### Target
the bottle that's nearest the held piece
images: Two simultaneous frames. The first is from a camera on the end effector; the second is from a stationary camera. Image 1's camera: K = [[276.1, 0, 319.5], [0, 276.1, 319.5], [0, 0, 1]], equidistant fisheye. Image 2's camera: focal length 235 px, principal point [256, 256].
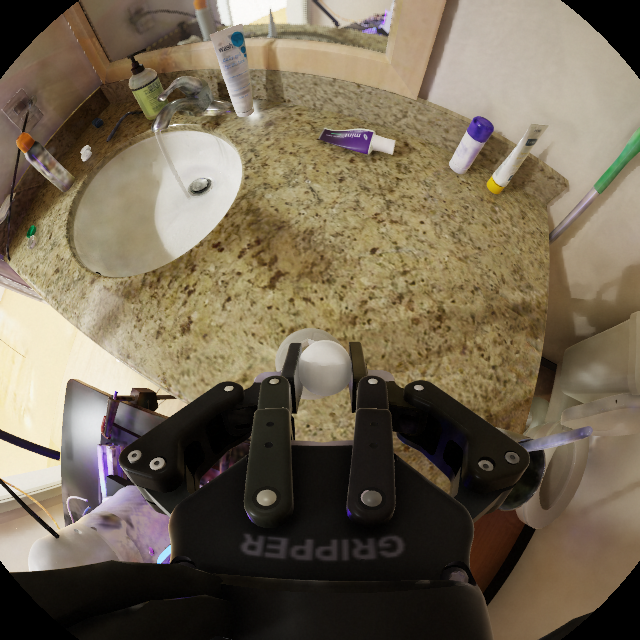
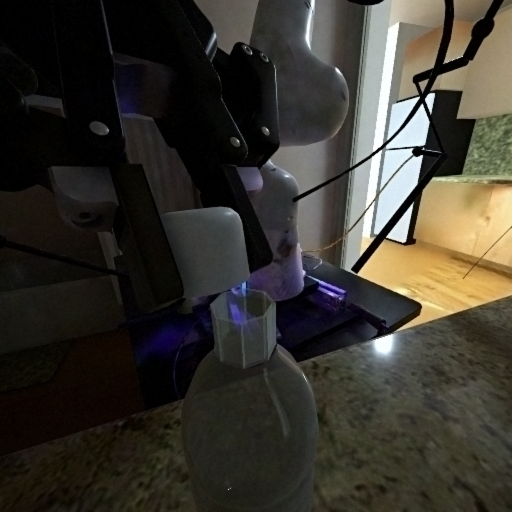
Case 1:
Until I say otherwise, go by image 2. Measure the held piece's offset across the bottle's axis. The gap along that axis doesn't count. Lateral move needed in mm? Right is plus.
11.4 mm

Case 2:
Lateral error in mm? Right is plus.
-11.4 mm

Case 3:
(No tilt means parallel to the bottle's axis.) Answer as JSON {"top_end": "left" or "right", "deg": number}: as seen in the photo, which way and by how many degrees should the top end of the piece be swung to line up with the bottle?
{"top_end": "right", "deg": 3}

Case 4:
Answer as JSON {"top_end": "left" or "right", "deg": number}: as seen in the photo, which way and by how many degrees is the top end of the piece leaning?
{"top_end": "left", "deg": 3}

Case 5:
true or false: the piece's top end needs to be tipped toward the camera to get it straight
true
